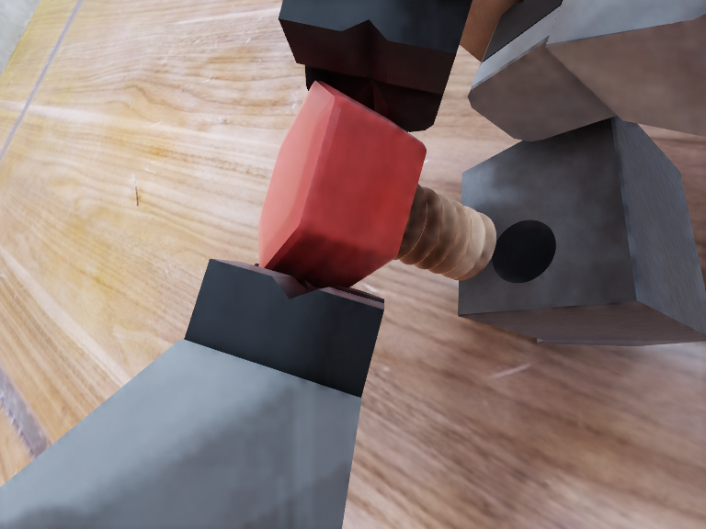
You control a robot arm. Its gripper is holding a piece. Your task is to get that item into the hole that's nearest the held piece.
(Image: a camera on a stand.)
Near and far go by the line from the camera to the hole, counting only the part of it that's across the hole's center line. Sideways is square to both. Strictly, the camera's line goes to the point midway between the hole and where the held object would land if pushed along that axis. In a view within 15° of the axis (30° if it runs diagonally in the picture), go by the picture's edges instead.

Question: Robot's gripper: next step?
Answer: Move the piece 3.4 mm up in the image and 1.9 mm away from the camera. Then guide it straight in.
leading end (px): (469, 247)
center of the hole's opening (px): (521, 251)
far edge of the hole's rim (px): (496, 240)
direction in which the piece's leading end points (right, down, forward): [0.85, 0.25, 0.46]
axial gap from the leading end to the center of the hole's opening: 14.8 mm
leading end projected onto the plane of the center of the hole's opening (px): (519, 269)
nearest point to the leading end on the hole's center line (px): (471, 227)
